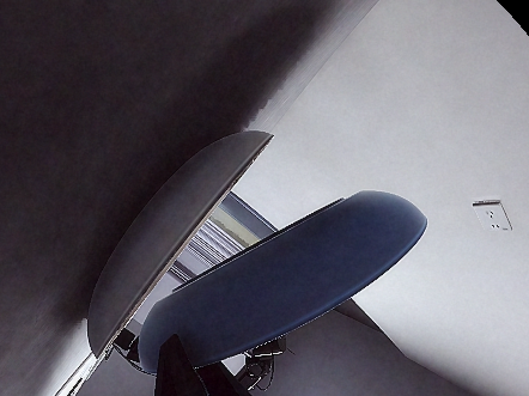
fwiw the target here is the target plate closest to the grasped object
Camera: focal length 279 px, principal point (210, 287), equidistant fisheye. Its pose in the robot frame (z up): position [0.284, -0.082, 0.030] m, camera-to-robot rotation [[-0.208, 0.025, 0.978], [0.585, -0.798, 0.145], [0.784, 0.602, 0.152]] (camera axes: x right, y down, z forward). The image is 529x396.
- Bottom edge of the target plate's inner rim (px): (112, 342)
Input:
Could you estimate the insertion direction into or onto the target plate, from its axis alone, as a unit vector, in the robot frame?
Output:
[0.00, 0.00, -1.00]
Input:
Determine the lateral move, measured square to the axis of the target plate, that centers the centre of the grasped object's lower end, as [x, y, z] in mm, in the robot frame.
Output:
[36.6, -22.8, 0.0]
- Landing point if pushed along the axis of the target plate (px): (212, 207)
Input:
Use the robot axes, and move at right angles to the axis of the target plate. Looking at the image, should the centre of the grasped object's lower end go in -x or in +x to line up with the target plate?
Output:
+x
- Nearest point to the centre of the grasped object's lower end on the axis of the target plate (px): (222, 275)
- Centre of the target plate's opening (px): (183, 245)
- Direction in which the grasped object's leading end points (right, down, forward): [-0.48, -0.87, -0.05]
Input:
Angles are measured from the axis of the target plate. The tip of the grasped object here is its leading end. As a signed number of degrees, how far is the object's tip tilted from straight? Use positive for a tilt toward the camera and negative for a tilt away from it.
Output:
-8.9°
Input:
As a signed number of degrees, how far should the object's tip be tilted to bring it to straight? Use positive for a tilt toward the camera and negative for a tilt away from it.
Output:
+8.9°
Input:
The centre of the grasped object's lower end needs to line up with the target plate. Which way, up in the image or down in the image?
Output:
Down
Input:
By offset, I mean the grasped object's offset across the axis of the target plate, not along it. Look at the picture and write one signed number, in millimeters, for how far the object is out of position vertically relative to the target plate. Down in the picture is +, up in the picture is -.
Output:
-32.1 mm
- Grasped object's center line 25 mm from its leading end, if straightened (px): (285, 267)
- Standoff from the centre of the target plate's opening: 36.1 mm
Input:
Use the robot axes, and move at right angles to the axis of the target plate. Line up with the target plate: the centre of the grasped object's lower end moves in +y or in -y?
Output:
-y
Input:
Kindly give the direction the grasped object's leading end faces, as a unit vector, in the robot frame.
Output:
[0.03, 0.41, -0.91]
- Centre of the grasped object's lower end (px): (257, 243)
